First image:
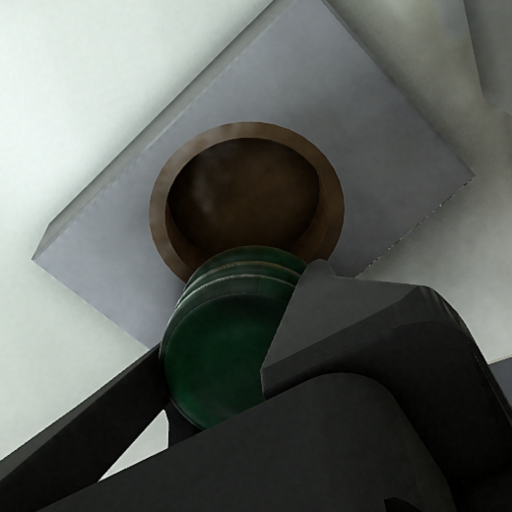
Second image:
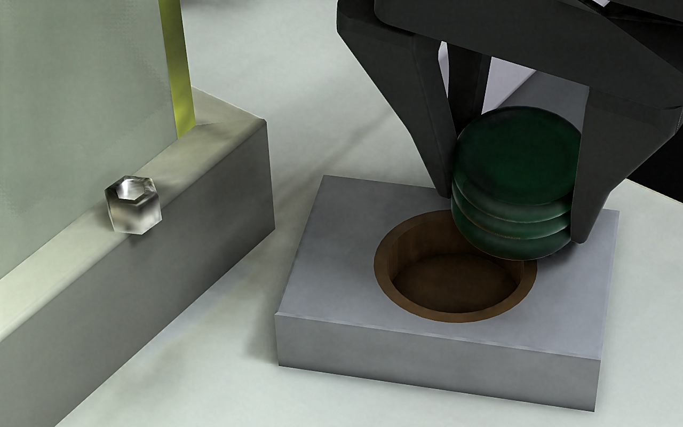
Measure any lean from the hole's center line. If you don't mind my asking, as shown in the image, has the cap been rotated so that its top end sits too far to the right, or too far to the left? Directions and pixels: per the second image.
Its top end sits 2° too far to the right.

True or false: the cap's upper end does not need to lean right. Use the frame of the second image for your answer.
true

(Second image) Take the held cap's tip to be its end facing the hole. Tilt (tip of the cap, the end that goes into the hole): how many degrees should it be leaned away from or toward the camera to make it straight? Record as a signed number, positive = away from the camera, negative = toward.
-10°

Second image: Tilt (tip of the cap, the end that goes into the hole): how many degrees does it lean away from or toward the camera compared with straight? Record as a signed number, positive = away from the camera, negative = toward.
10°

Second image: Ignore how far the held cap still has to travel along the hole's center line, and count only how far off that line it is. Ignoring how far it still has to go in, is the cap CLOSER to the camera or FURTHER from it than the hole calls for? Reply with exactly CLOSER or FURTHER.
FURTHER

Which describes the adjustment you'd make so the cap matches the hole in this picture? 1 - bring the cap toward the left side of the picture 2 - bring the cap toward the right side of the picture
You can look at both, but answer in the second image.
1

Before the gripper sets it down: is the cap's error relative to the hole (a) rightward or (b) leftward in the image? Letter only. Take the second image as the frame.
a
